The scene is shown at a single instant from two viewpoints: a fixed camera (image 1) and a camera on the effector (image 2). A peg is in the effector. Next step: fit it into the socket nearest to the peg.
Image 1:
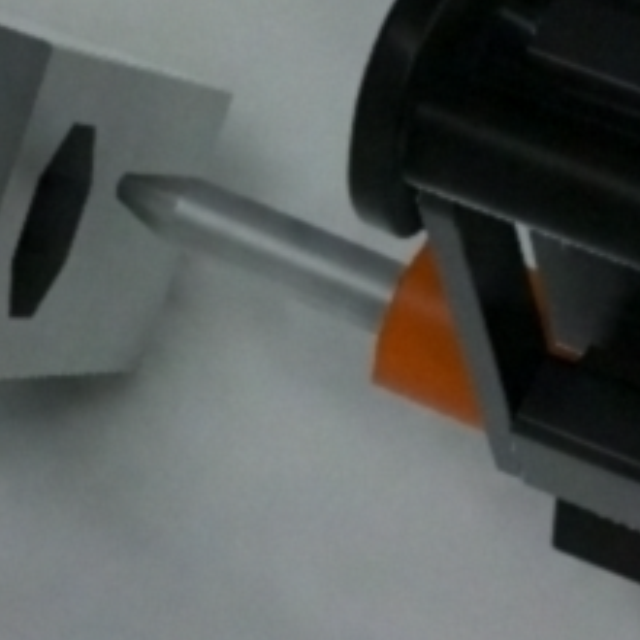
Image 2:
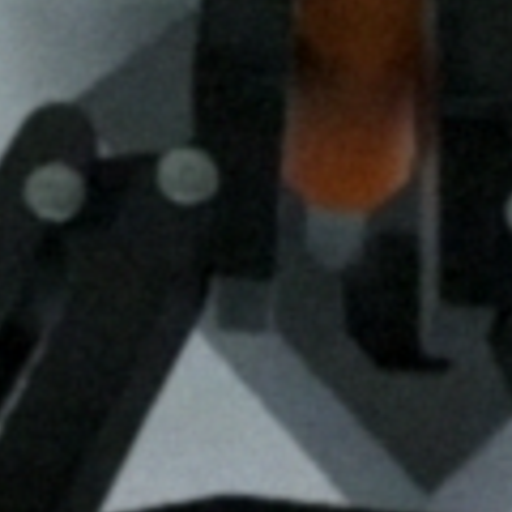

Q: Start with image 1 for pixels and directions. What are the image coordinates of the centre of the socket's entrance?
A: [52, 221]
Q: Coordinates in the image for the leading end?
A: [120, 184]
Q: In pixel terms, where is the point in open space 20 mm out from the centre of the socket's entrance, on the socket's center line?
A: [285, 304]
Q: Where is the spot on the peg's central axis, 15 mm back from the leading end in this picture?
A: [284, 254]
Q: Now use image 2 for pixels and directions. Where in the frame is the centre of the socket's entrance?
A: [411, 299]
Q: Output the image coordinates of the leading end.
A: [331, 262]
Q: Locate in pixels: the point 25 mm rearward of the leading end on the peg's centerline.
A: [342, 156]
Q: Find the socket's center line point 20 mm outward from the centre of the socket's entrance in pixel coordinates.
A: [409, 217]
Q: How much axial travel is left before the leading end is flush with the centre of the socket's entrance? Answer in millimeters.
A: 2 mm
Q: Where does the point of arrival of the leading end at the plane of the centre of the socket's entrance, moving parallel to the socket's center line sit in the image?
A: [332, 270]
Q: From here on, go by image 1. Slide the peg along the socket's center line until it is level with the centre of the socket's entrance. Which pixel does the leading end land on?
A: [95, 175]
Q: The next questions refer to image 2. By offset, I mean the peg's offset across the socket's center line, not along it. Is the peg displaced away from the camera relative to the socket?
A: Yes
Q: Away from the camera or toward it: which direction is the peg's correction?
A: Toward the camera.
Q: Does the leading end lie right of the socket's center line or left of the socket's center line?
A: Left
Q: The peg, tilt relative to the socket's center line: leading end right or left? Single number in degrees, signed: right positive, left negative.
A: -5
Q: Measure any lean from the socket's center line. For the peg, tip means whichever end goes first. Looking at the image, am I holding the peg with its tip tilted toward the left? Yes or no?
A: Yes
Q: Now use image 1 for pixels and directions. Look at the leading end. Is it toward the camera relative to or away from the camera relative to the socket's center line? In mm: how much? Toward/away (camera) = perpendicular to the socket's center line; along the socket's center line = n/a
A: 8 mm away
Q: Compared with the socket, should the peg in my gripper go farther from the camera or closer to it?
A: It should go closer to the camera.
